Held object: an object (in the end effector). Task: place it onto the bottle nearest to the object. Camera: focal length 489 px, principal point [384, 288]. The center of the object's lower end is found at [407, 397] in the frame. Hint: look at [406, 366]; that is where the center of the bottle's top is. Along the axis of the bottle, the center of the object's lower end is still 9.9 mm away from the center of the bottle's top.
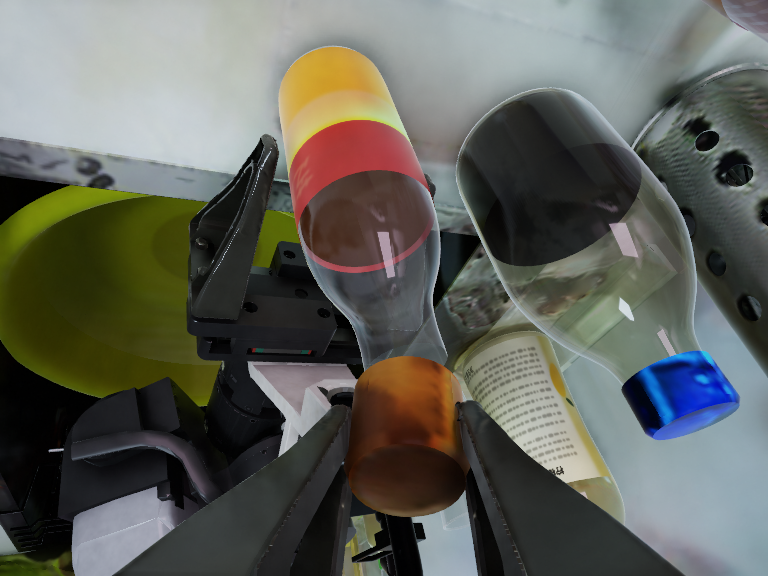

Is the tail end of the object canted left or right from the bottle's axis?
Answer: Left
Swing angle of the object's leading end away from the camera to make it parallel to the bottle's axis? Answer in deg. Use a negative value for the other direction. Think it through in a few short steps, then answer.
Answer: If it were straight, the object would be seen about 66° from end-on
It's seen about 45° from end-on
Its tail end leans 66 - 45 = 21° towards the camera, so its leading end points away from the camera
Answer: -21
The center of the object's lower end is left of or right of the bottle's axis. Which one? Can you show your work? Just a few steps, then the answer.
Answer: Leading end at [407, 397], bottle at [406, 366]
Gap along the axis ≈ 9.9 mm
Pushed straight on, it lands at [399, 368]
Its miss has a component of 7.1 px left
Scale that way ≈ 3.26 px/mm
Offset = 7.1 / 3.26 = 2.2 mm
Answer: Left
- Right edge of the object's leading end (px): [462, 390]
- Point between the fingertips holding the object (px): [406, 419]
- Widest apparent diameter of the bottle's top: 84 px
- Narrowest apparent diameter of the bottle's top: 39 px
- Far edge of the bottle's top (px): [411, 384]
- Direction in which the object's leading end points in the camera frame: [0.05, -0.54, 0.84]
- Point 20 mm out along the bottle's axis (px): [424, 427]
